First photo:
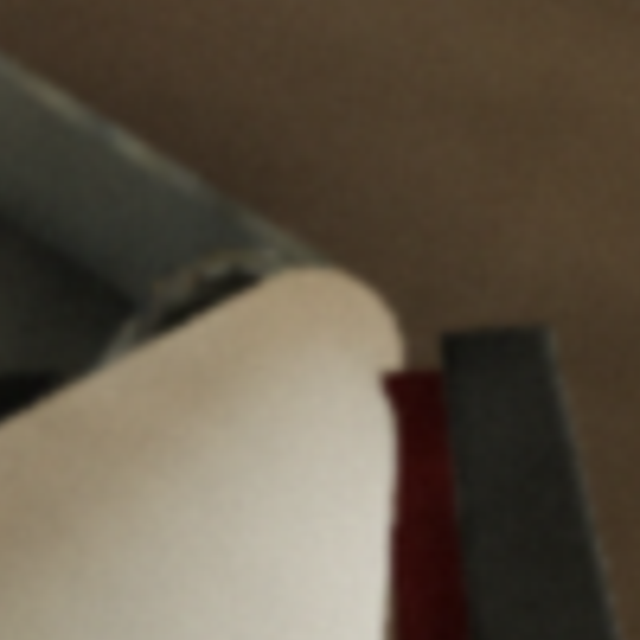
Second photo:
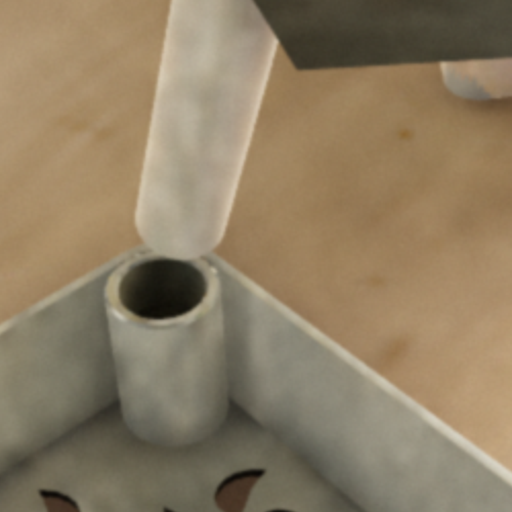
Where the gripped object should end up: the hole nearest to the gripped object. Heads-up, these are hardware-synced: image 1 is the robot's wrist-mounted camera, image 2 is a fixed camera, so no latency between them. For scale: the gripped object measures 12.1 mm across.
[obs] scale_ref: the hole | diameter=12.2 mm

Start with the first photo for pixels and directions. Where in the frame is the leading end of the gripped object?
(312, 356)

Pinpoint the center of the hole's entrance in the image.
(243, 352)

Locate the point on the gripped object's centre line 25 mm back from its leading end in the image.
(298, 377)

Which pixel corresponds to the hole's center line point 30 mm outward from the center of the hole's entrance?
(344, 243)

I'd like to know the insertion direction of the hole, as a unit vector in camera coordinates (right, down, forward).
[-0.10, 0.30, 0.95]

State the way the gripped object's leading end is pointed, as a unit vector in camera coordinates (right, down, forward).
[0.17, 0.02, 0.98]

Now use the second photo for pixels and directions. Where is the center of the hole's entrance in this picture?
(161, 286)

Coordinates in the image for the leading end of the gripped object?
(180, 221)

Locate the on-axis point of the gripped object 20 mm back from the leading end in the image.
(198, 140)

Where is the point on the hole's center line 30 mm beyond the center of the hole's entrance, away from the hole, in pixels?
(142, 112)

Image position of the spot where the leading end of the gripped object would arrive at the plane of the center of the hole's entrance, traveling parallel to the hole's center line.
(185, 278)

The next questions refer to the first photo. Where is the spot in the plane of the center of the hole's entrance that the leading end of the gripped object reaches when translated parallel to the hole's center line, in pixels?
(278, 389)

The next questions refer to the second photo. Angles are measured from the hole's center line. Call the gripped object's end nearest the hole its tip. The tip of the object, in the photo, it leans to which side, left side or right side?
left

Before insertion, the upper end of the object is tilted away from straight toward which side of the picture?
Right

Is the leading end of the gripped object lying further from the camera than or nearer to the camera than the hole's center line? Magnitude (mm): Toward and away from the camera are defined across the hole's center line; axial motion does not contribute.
1 mm further

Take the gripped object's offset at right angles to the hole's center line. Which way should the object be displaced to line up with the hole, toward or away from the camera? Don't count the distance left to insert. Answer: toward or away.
toward

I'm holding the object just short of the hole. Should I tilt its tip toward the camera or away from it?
Toward the camera.

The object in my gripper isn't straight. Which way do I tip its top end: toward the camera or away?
Away from the camera.

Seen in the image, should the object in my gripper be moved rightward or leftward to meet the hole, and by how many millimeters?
Leftward, 3 mm

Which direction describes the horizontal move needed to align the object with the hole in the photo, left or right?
Left

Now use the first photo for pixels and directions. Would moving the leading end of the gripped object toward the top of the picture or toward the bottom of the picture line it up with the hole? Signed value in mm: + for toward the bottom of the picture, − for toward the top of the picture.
-3

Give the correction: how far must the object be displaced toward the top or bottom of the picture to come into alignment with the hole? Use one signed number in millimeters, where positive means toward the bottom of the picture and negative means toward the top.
-3 mm
